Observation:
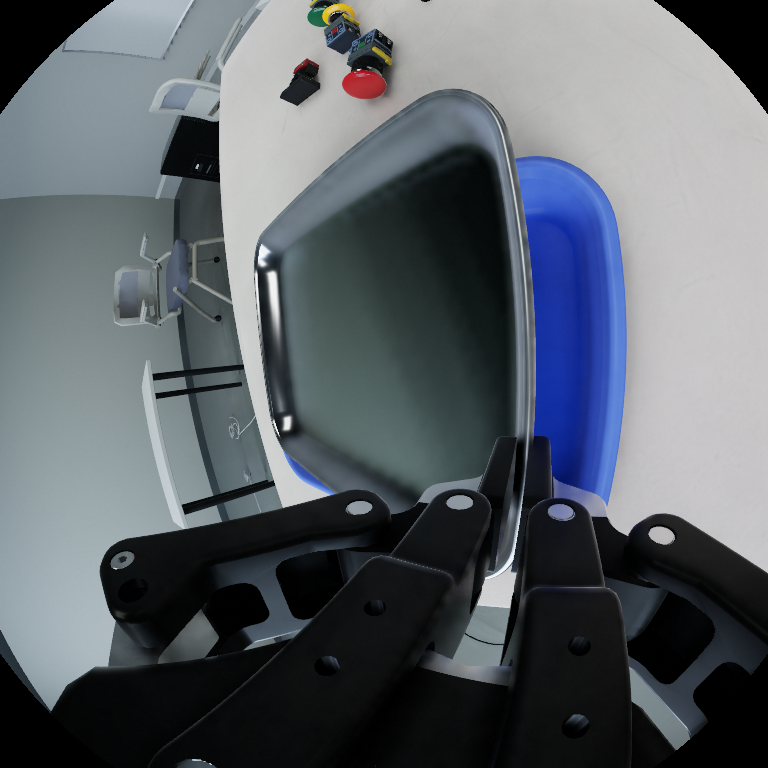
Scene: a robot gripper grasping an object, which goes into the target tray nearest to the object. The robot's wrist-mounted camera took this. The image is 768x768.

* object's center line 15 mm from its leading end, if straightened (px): (329, 342)
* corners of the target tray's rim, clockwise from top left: (272, 255), (587, 154), (574, 575), (284, 468)
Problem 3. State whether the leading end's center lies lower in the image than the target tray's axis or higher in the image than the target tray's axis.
higher
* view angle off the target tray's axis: 42.8°
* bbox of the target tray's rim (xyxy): [272, 154, 587, 575]
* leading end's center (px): (350, 341)
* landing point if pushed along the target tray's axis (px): (383, 340)
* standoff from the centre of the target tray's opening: 27.5 mm
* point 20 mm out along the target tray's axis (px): (356, 369)
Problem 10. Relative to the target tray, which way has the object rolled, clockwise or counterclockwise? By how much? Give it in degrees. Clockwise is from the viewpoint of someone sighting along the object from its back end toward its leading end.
0.8° clockwise
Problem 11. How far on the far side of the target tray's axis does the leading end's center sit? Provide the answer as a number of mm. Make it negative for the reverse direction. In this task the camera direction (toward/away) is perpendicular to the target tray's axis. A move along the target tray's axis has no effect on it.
-4.8
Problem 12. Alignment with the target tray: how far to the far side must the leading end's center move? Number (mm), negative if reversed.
4.8
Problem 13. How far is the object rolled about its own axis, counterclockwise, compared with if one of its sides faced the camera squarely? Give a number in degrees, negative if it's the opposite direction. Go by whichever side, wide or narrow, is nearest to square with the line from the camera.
-3.6
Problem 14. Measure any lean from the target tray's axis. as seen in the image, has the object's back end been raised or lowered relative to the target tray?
it's been lowered.
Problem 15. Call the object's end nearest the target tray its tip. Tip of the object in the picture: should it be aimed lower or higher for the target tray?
lower
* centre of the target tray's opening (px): (379, 367)
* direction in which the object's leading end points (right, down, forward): [0.79, -0.18, 0.58]
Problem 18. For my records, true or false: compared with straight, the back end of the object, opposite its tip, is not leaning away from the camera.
False
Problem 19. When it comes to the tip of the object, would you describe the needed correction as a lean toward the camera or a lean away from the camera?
Away
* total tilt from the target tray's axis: 12.1°
